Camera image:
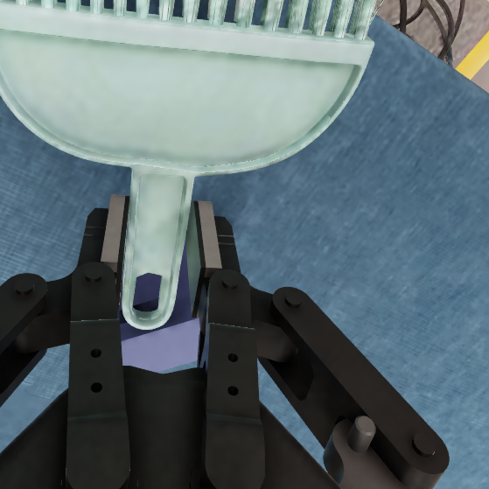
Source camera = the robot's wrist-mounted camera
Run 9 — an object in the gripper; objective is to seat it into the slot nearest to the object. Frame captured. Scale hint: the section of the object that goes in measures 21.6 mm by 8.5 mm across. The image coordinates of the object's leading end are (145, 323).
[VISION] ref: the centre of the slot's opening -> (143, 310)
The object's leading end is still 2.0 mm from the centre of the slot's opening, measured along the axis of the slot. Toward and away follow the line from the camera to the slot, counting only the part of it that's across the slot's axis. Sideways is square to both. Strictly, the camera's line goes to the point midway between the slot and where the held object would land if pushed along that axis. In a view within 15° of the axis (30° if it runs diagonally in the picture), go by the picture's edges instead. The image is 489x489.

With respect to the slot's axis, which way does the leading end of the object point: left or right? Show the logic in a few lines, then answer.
Leading end at (145, 323)
50 mm back along its center line: (155, 229)
If it were straight, that would be at (102, 232)
The difference has a component of 48.9 px right
At about 2.69 px/mm, that's 48.9 / 2.69 = 18.2 mm
Its back end leans asin(18.2 / 50) = 21° that way, so its leading end points left
=> left

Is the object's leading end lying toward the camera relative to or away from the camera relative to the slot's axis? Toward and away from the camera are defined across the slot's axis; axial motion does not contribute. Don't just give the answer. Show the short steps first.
Leading end at (145, 323), slot at (143, 310)
Gap along the axis ≈ 2.0 mm
Pushed straight in, it lands at (146, 326)
Its miss has a component of 16.3 px toward the camera
Scale that way ≈ 1.56 px/mm
Offset = 16.3 / 1.56 = 10.4 mm
=> toward

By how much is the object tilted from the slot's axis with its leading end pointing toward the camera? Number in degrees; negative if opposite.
-10

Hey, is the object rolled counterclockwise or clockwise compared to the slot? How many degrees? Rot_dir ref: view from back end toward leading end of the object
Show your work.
Across its leading end, its midline runs from (133, 322) to (157, 323)
Matched to the slot, that would run from (133, 323) to (157, 323)
So it's rolled about 2° clockwise
=> clockwise, 2°

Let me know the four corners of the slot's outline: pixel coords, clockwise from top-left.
(119, 309), (166, 295), (167, 310), (118, 324)

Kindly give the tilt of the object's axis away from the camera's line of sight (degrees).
43°

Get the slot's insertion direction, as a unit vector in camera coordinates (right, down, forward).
[0.27, 0.84, 0.46]

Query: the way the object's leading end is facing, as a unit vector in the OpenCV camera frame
[-0.13, 0.87, 0.48]

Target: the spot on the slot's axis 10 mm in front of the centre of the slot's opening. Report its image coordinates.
(135, 293)
